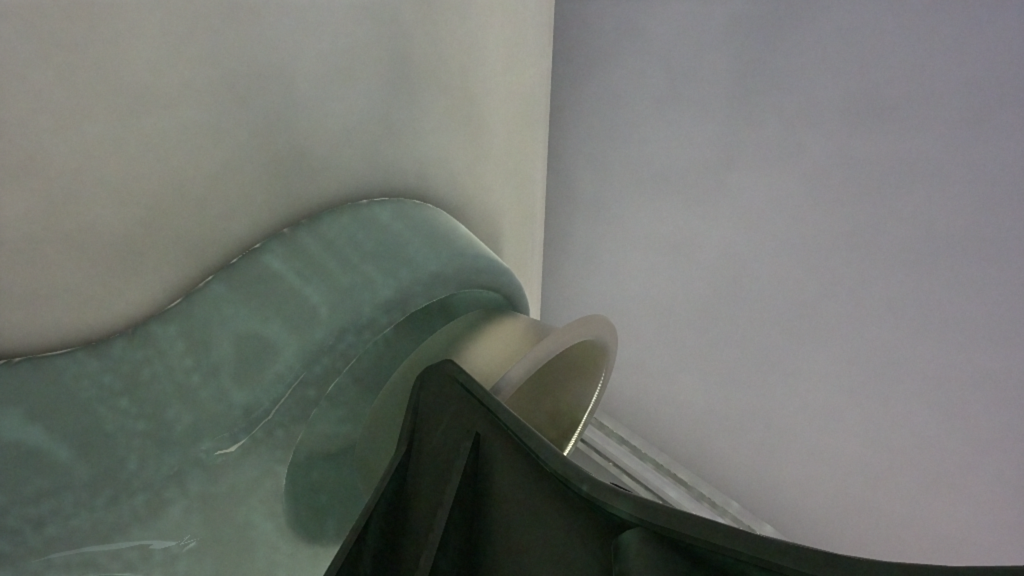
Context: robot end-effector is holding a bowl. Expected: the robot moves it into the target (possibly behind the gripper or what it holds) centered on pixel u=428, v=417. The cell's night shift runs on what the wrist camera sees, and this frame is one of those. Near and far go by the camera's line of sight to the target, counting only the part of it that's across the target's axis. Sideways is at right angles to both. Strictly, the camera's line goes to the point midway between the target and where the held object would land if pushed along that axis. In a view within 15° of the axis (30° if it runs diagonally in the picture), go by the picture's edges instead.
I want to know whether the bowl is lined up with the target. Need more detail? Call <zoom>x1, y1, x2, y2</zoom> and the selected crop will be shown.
<zoom>140, 56, 660, 576</zoom>
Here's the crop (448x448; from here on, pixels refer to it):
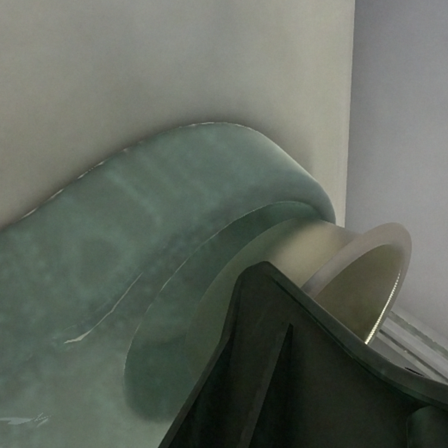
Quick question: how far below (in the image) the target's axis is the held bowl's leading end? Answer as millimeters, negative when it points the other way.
-11.4
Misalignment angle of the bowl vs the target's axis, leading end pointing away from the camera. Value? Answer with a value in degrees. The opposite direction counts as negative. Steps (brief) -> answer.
Leading end at [265, 295]
10 mm back along its center line: [279, 307]
If it were straight, that would be at [279, 307]
The difference has a component of 0.2 px away from the camera
At about 0.87 px/mm, that's 0.2 / 0.87 = 0.2 mm
Its tail end leans asin(0.2 / 10) = 1° that way, so its leading end points toward the camera
So: -1
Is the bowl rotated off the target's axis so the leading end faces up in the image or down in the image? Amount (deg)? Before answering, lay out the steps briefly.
Leading end at [265, 295]
10 mm back along its center line: [279, 307]
If it were straight, that would be at [279, 307]
The difference has a component of 0.4 px down in the image
At about 2.08 px/mm, that's 0.4 / 2.08 = 0.2 mm
Its tail end leans asin(0.2 / 10) = 1° that way, so its leading end points up in the image
So: up, 1 deg
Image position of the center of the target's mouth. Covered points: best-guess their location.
[248, 311]
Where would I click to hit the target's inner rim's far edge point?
[285, 340]
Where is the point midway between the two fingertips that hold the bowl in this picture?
[301, 277]
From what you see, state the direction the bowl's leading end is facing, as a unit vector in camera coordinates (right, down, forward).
[-0.74, -0.47, 0.49]
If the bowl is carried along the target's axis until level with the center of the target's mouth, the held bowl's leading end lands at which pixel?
[262, 293]
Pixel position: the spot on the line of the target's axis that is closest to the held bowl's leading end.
[251, 314]
